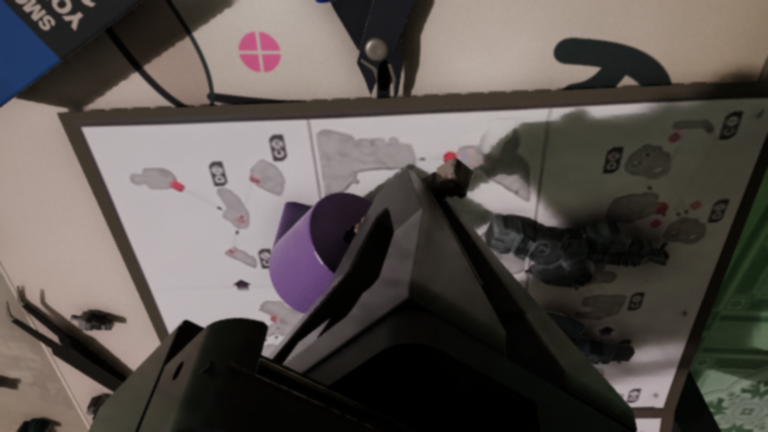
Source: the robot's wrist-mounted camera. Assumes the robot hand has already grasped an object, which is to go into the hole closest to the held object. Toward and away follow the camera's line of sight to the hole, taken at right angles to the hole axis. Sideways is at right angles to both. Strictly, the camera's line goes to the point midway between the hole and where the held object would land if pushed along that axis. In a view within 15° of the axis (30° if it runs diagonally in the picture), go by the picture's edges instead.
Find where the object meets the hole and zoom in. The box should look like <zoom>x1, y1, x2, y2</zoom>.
<zoom>310, 190, 410, 290</zoom>
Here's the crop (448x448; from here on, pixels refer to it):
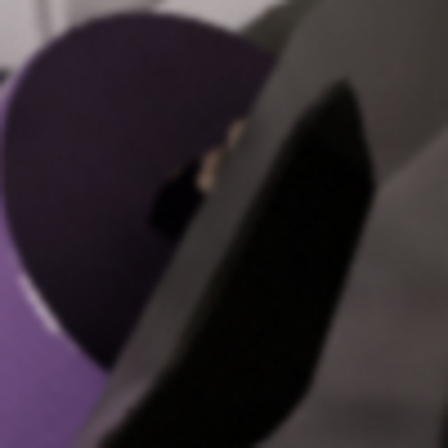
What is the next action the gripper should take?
Swing the object's tail end 6° toward the top of the picture, pivoting on its leading end. Shift the object 3.0 mm nearer to the camera. Then guide it straight in.
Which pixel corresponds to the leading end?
[242, 175]
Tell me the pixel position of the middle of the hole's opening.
[203, 210]
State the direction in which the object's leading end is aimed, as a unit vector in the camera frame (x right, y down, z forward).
[-0.60, 0.35, 0.73]
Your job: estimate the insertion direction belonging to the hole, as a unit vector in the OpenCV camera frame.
[-0.54, 0.43, 0.72]
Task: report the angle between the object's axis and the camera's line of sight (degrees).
41°
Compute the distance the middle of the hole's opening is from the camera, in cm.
17.7 cm
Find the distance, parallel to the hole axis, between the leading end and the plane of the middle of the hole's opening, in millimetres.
2.3 mm
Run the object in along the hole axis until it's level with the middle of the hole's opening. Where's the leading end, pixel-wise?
[226, 188]
